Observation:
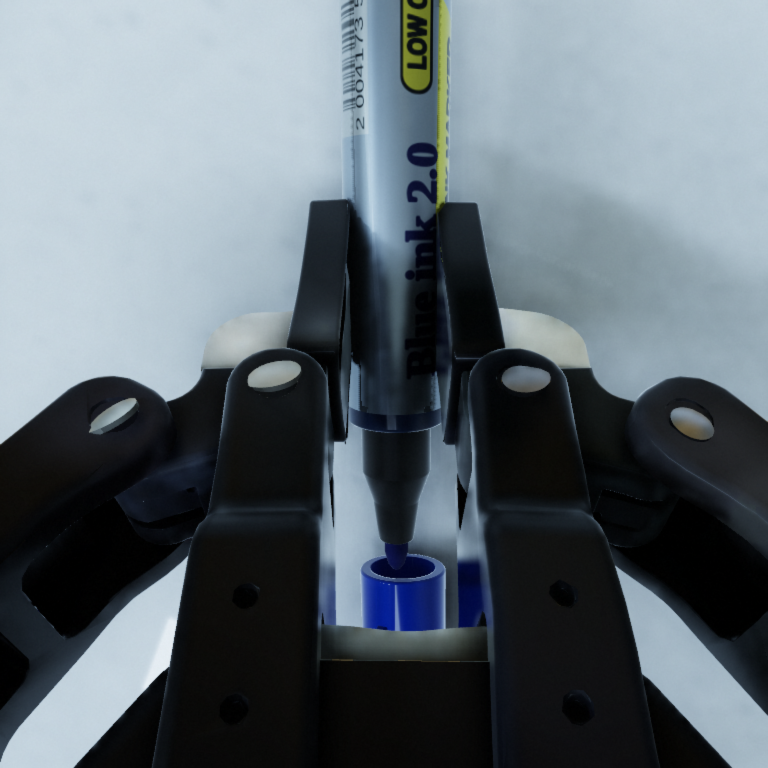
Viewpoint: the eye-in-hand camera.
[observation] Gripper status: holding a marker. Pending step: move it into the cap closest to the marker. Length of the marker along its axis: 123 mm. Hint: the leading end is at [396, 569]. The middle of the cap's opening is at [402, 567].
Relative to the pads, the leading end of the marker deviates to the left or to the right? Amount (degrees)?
Right, 0.6°
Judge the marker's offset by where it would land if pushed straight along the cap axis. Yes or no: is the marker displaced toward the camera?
Yes
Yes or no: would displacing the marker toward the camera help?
No
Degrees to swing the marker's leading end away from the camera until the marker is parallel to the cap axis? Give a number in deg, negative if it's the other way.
-9.6
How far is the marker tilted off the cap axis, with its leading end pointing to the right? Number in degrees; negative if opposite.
-0.5
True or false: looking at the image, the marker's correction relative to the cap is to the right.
True
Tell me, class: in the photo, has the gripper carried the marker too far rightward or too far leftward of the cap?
It has carried it too far leftward.
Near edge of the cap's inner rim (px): [403, 578]
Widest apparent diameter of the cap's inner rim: 65 px
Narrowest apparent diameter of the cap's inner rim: 22 px
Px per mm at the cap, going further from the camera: 1.6
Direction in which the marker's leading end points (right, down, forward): [0.01, 0.97, 0.23]
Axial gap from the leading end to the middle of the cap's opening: 0.0023 m
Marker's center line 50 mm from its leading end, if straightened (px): [393, 314]
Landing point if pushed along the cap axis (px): [396, 580]
